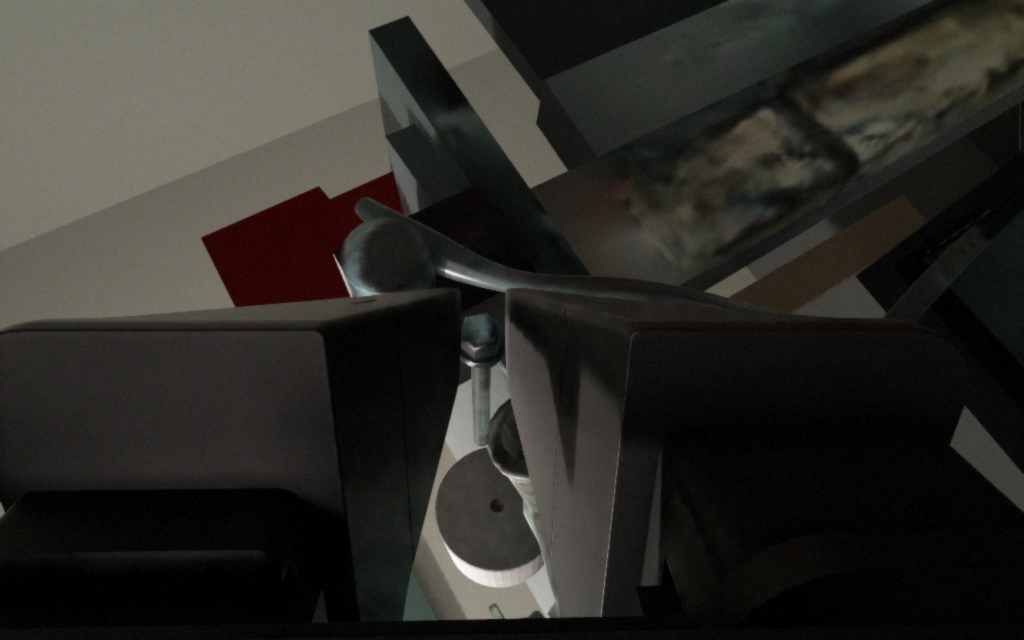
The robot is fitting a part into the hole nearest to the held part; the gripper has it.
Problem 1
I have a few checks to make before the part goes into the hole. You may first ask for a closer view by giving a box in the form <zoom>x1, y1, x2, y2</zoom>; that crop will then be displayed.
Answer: <zoom>410, 410, 560, 560</zoom>
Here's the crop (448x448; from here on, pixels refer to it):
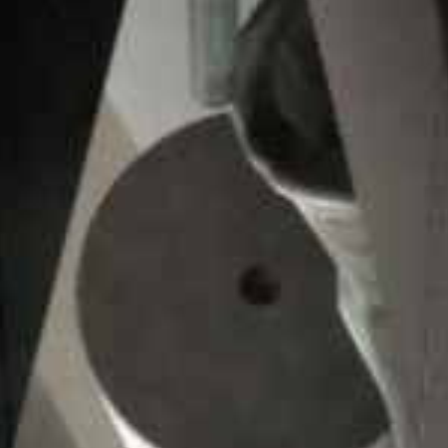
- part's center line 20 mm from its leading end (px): (213, 3)
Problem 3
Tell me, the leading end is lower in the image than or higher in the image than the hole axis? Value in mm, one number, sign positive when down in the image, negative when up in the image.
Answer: 0.3
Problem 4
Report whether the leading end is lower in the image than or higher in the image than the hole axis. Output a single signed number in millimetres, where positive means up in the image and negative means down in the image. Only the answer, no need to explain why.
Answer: -0.3
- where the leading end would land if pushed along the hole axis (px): (246, 287)
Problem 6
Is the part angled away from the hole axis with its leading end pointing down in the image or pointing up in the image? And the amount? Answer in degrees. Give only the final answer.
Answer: 0 degrees
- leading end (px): (214, 88)
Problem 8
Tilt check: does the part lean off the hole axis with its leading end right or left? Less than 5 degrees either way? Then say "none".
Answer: none
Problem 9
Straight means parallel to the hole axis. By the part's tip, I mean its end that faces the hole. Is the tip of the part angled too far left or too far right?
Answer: Too far left
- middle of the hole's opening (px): (260, 285)
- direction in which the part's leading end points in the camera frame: [-0.04, 0.52, 0.86]
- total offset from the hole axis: 1.7 mm
